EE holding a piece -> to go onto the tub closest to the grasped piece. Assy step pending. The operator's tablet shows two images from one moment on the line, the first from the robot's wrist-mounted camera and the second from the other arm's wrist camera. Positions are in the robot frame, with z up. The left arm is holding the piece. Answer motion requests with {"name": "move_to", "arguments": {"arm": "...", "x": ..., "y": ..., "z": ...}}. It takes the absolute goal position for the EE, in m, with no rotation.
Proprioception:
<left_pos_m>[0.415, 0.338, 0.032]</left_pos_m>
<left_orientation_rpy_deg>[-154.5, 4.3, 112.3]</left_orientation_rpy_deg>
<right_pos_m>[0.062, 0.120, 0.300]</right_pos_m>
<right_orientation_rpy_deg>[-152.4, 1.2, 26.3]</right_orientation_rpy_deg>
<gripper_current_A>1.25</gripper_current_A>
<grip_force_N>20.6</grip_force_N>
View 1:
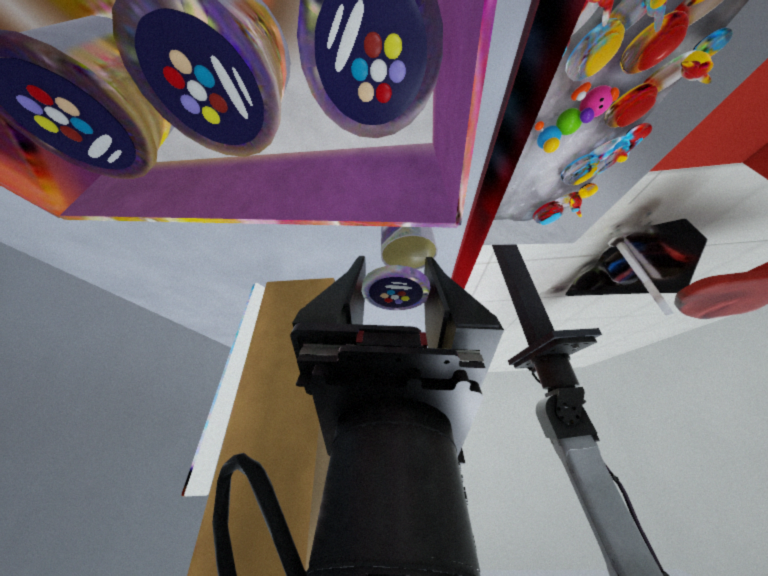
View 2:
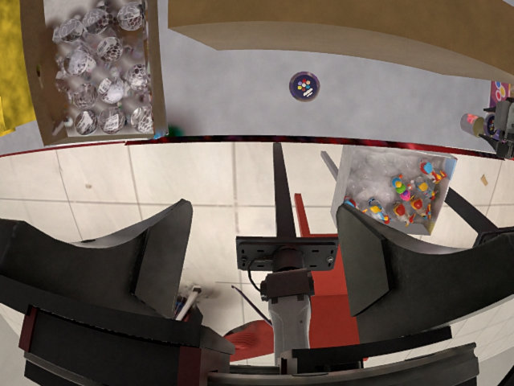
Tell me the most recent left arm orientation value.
[-154.5, 4.3, 112.3]
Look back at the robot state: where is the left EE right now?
[0.415, 0.338, 0.032]
